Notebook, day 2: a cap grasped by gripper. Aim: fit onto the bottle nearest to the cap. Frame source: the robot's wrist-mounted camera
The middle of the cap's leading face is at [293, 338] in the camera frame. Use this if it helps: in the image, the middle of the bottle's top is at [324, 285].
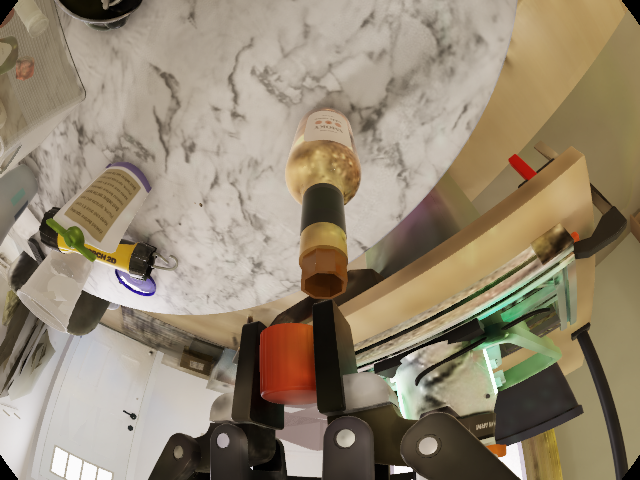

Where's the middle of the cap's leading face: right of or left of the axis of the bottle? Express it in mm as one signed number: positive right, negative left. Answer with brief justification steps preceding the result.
Leading end at [293, 338], bottle at [324, 285]
Gap along the axis ≈ 21.5 mm
Pushed straight on, it lands at [297, 289]
Its miss has a component of 26.5 px left
Scale that way ≈ 2.57 px/mm
Offset = 26.5 / 2.57 = 10.3 mm
=> -10.3
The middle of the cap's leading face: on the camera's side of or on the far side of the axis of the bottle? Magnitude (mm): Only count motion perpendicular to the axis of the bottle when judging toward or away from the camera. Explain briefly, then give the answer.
Leading end at [293, 338], bottle at [324, 285]
Gap along the axis ≈ 21.5 mm
Pushed straight on, it lands at [297, 289]
Its miss has a component of 4.7 px away from the camera
Scale that way ≈ 1.56 px/mm
Offset = 4.7 / 1.56 = 3.0 mm
=> 3.0 mm to the far side
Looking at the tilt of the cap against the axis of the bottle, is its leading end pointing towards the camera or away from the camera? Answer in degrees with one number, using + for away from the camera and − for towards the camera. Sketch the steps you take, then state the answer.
Leading end at [293, 338]
20 mm back along its center line: [294, 393]
If it were straight, that would be at [290, 393]
The difference has a component of 0.0 px towards the camera
At about 0.78 px/mm, that's 0.0 / 0.78 = 0.0 mm
Its back end leans asin(0.0 / 20) = 0° that way
=> 0
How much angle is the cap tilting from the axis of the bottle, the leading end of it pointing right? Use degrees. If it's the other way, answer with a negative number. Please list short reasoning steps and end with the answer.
Leading end at [293, 338]
20 mm back along its center line: [294, 393]
If it were straight, that would be at [290, 393]
The difference has a component of 3.6 px right
At about 3.24 px/mm, that's 3.6 / 3.24 = 1.1 mm
Its back end leans asin(1.1 / 20) = 3° that way, so its leading end points left
=> -3
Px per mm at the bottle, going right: 2.6
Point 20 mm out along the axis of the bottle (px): [324, 331]
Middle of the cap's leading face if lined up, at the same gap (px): [324, 335]
